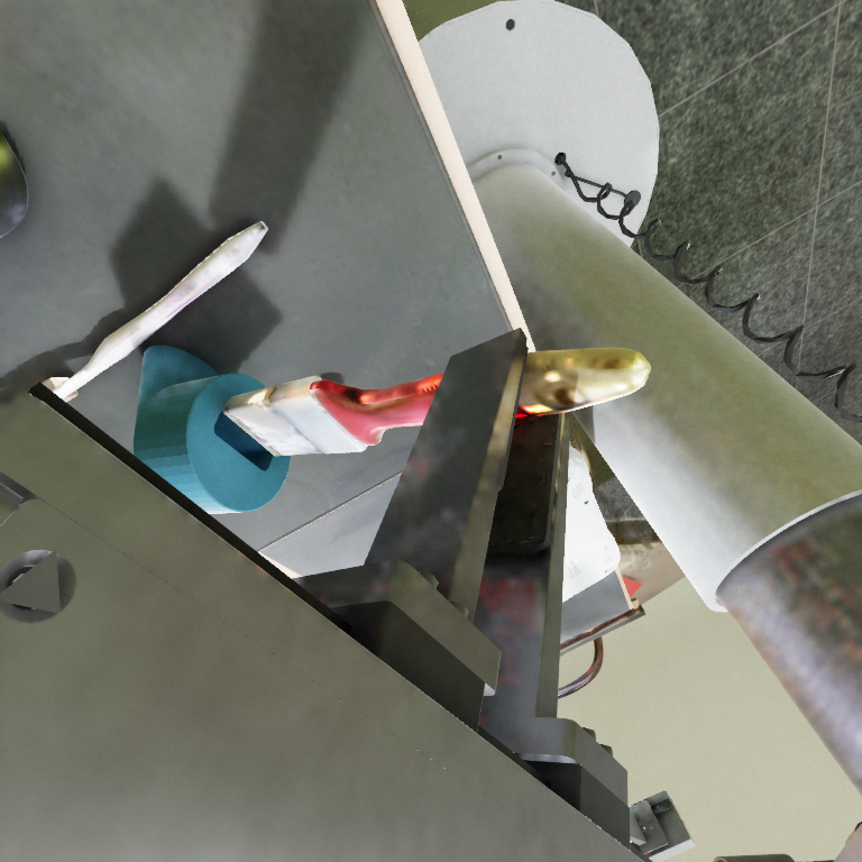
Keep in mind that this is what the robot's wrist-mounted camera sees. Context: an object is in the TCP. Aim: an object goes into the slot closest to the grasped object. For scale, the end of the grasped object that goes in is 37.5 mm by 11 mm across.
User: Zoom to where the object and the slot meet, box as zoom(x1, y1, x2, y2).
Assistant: zoom(50, 180, 480, 610)
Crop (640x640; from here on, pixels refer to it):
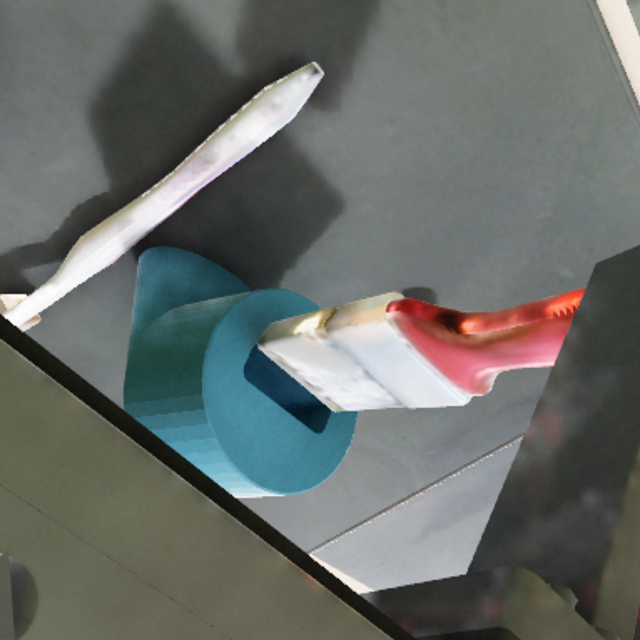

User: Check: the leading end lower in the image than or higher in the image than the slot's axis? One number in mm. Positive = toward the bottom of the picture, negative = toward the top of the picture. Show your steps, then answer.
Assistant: Leading end at (302, 368), slot at (290, 390)
Gap along the axis ≈ 7.1 mm
Pushed straight in, it lands at (286, 371)
Its miss has a component of 19.9 px toward the top of the picture
Scale that way ≈ 2.96 px/mm
Offset = 19.9 / 2.96 = 6.7 mm
Answer: -6.7

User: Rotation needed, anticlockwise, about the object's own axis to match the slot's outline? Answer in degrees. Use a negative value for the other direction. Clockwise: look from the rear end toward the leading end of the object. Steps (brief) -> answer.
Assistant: Across its leading end, its midline runs from (260, 333) to (340, 402)
Matched to the slot, that would run from (256, 339) to (344, 395)
So it's rolled about 8° clockwise
Answer: 8

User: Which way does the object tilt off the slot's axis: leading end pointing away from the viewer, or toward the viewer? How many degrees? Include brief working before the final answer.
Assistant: Leading end at (302, 368)
50 mm back along its center line: (383, 355)
If it were straight, that would be at (425, 351)
The difference has a component of 33.6 px toward the viewer
At about 2.02 px/mm, that's 33.6 / 2.02 = 16.6 mm
Its rear end leans asin(16.6 / 50) = 19° that way, so its leading end points away from the viewer
Answer: away, 19°

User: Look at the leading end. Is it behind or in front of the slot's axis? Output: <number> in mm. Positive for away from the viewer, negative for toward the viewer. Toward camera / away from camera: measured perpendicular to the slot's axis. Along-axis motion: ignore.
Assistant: -0.5

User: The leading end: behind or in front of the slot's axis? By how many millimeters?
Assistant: in front, 0.5 mm
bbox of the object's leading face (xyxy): [256, 325, 345, 409]
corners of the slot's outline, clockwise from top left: (256, 339), (334, 403), (321, 438), (239, 375)
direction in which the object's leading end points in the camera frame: [-0.71, 0.07, 0.70]
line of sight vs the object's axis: 27°
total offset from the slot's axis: 6.7 mm
